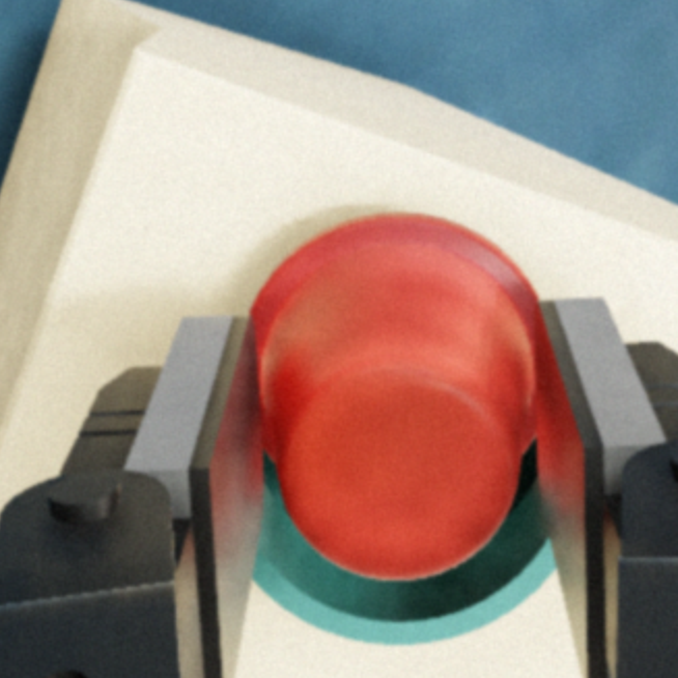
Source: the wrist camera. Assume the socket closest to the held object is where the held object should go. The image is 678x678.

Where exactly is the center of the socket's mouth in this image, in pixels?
(403,461)

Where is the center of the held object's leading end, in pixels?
(397,361)

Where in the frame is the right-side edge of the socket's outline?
(571,452)

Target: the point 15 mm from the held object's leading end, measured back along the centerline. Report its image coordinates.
(398,422)

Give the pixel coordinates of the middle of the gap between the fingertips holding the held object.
(398,424)

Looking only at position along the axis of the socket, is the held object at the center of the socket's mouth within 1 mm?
No

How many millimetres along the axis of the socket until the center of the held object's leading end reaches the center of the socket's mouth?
4.7 mm

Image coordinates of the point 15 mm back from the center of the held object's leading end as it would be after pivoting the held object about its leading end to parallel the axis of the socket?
(398,409)

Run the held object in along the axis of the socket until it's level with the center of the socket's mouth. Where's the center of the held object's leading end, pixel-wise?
(396,347)

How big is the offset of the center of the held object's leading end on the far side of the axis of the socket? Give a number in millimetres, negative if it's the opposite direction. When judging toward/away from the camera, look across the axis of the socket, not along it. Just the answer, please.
-13.1

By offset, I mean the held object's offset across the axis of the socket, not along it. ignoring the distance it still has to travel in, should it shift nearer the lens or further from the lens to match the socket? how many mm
further from the lens, 13.1 mm

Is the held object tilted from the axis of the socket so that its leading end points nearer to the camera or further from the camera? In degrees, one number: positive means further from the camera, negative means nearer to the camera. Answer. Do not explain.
-5

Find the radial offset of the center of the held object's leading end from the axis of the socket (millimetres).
13.1
